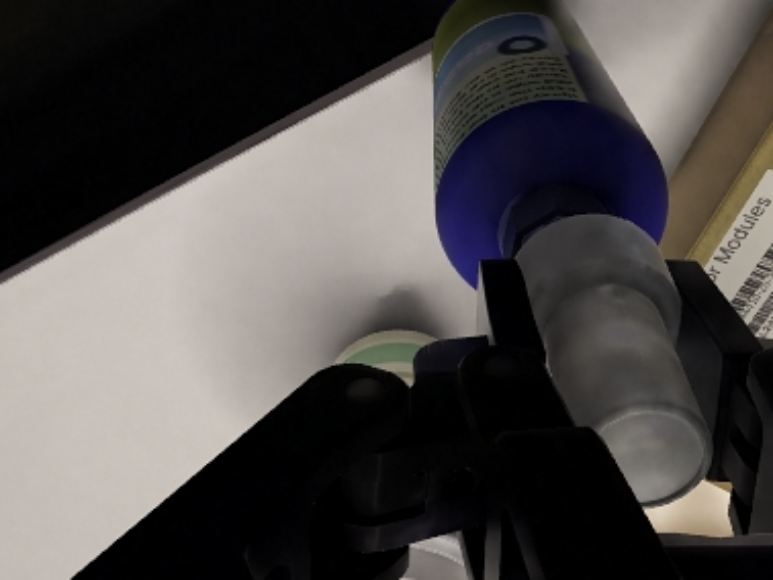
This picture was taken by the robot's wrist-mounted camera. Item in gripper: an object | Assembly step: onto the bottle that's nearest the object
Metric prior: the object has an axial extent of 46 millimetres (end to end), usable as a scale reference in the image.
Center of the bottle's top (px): (566, 262)
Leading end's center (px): (585, 283)
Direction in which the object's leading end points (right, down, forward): [-0.01, -0.44, 0.90]
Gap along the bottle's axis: 12.7 mm
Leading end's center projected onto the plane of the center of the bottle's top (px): (575, 250)
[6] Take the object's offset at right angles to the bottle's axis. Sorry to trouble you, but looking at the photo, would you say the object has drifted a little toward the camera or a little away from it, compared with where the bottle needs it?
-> toward
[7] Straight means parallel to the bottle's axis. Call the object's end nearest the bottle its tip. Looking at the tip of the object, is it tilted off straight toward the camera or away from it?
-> Toward
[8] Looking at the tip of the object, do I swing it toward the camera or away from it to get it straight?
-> Away
